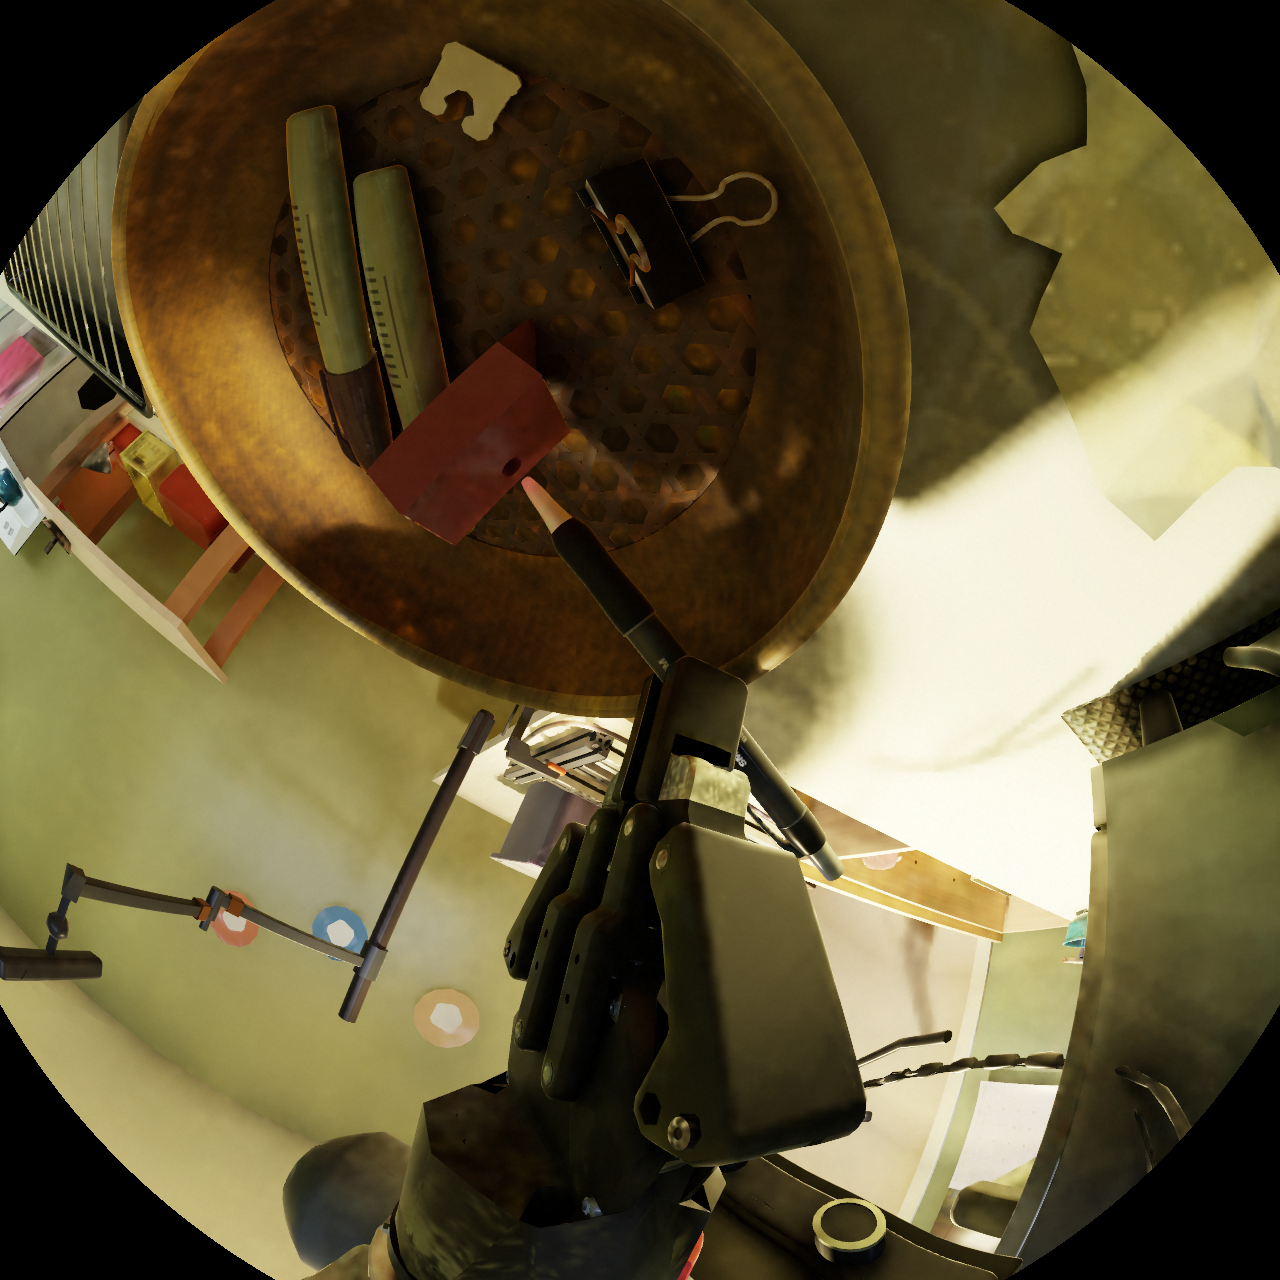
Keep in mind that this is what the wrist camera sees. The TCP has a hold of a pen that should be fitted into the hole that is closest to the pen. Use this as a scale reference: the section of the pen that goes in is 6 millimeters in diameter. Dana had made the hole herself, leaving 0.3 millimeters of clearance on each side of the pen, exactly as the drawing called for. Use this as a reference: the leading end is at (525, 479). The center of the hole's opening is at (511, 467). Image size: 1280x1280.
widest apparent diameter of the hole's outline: 25 px
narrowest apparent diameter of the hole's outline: 13 px
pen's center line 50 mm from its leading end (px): (640, 623)
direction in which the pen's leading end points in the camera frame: [-0.62, -0.78, -0.04]
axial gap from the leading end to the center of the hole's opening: 0.5 cm
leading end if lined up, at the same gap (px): (522, 477)
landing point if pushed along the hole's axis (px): (515, 469)

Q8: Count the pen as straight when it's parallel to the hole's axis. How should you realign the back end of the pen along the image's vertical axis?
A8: Tilt it up

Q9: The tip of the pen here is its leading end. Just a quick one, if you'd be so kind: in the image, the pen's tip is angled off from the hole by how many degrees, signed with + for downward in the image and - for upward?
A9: -7°

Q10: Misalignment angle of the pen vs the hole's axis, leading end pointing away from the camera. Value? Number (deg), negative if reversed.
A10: -10

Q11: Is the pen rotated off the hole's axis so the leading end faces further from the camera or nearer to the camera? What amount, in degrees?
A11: nearer, 10°

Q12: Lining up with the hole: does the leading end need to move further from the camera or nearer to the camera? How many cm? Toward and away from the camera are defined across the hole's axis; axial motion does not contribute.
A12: nearer, 0.2 cm

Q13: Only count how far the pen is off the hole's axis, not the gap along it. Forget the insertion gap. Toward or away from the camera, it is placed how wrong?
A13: Too far away from the camera
